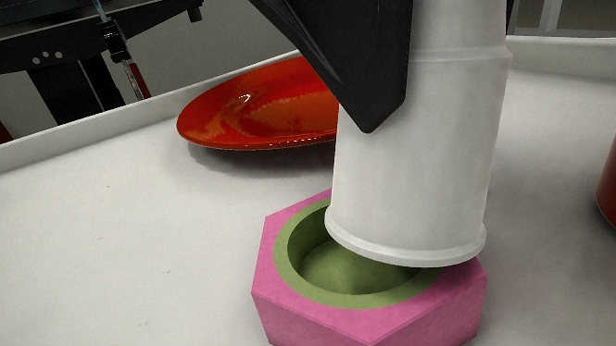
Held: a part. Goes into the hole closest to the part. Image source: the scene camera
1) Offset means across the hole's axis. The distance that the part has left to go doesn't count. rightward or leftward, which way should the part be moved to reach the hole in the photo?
leftward
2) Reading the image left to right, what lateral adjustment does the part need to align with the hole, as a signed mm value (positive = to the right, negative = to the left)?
-14.1 mm
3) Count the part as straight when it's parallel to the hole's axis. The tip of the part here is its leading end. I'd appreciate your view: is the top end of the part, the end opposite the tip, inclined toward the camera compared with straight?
No
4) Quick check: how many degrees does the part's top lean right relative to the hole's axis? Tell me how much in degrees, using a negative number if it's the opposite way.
7
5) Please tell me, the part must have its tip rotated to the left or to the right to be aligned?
To the right.
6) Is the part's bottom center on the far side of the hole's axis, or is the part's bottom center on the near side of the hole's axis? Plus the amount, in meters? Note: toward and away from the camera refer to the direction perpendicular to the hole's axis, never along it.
0.0032 m to the near side
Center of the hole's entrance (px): [354, 240]
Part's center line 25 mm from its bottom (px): [409, 146]
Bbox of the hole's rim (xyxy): [287, 200, 430, 294]
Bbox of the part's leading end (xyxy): [324, 196, 484, 268]
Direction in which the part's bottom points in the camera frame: [0.04, 0.91, 0.40]
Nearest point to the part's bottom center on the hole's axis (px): [352, 220]
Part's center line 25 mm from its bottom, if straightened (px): [398, 153]
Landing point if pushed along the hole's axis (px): [399, 245]
